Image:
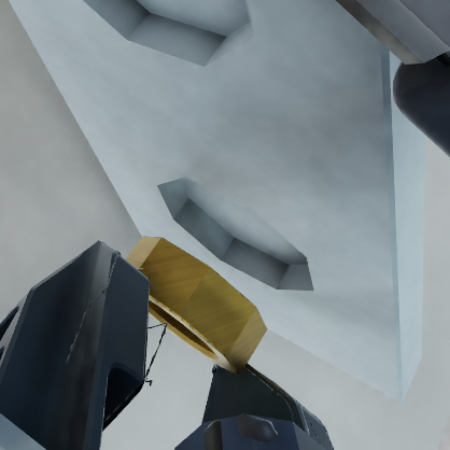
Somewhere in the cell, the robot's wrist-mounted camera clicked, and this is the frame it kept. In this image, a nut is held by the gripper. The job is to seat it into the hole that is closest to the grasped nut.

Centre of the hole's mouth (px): (233, 236)
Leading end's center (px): (204, 280)
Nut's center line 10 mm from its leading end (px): (173, 325)
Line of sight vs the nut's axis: 80°
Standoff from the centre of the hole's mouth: 9.0 mm
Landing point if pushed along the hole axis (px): (227, 241)

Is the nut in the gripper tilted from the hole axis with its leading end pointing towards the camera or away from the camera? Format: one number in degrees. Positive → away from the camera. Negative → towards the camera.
-5

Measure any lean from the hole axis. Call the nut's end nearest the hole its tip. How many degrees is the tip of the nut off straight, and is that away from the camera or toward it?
5°, toward the camera

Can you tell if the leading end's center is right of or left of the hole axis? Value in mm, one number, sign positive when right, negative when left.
-0.3

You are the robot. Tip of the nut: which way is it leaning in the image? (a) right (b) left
a

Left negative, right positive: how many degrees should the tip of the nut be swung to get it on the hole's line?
-2°

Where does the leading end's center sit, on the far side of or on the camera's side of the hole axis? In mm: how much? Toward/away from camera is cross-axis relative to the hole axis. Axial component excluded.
Far side, 4.5 mm

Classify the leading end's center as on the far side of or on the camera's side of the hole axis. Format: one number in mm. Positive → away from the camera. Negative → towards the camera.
4.5
